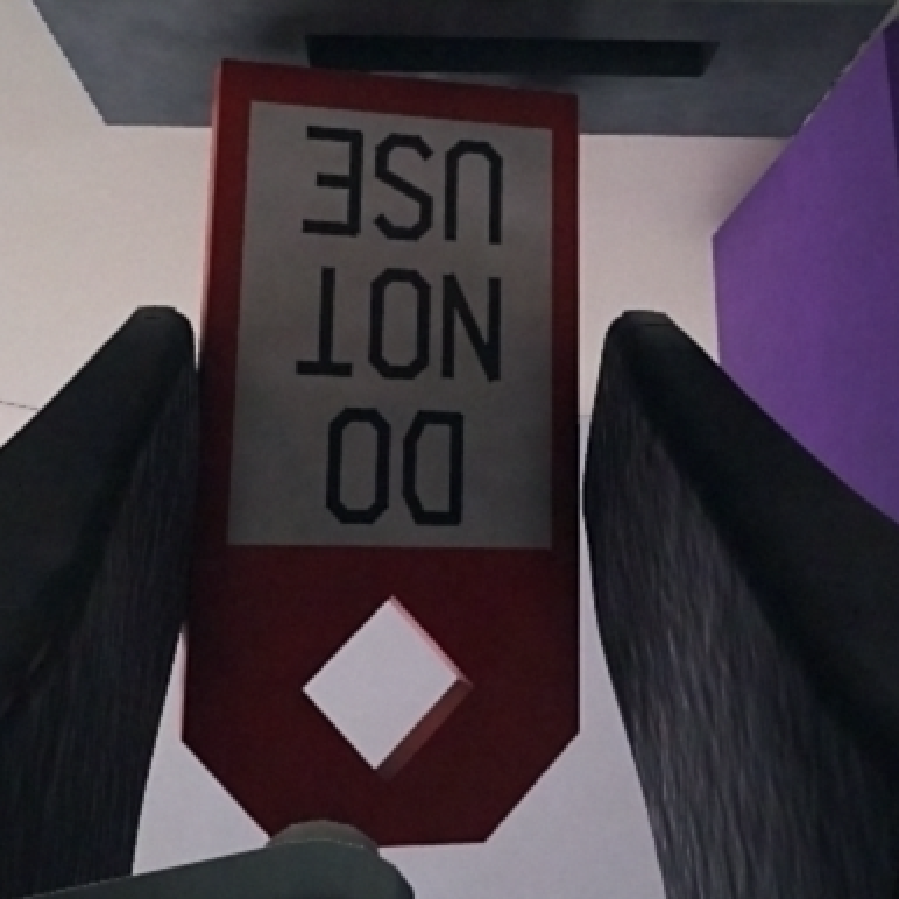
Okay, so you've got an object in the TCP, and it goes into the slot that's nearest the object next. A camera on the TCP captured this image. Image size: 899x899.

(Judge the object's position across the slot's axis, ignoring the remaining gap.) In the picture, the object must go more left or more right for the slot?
More right

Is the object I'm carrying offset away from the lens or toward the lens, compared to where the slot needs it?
It's offset away from the lens.

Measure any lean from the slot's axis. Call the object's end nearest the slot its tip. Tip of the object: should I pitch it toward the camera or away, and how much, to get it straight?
Away, 7°
